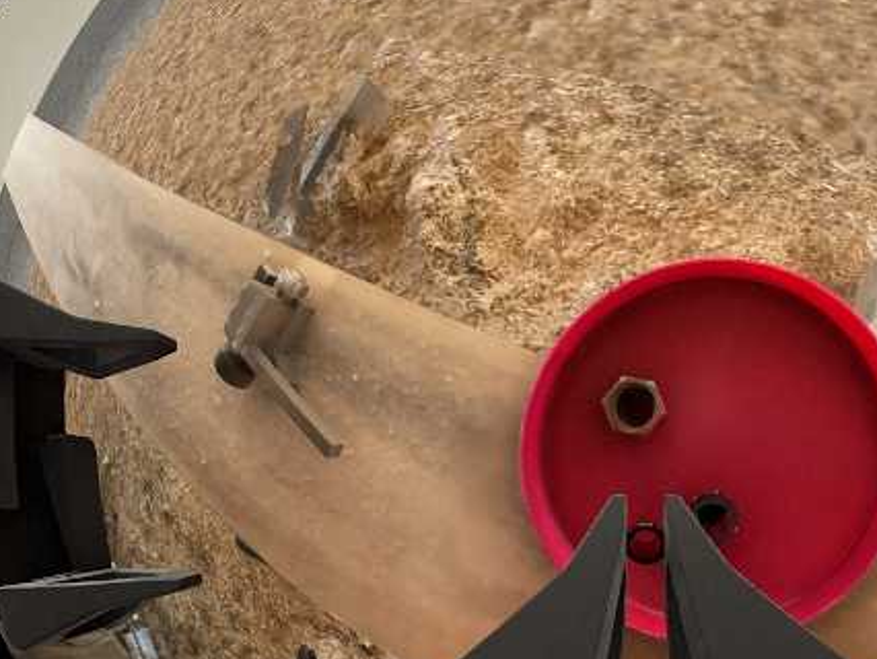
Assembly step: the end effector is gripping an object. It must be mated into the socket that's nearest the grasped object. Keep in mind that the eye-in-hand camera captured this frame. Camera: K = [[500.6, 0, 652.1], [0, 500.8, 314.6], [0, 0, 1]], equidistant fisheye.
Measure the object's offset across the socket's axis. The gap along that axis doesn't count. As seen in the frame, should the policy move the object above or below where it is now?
Below

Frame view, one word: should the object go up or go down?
down

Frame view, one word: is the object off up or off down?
up

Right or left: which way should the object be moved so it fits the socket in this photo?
right

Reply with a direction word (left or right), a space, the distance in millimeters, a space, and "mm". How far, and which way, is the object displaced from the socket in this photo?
left 17.3 mm

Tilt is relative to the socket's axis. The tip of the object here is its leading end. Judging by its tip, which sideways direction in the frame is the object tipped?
Left
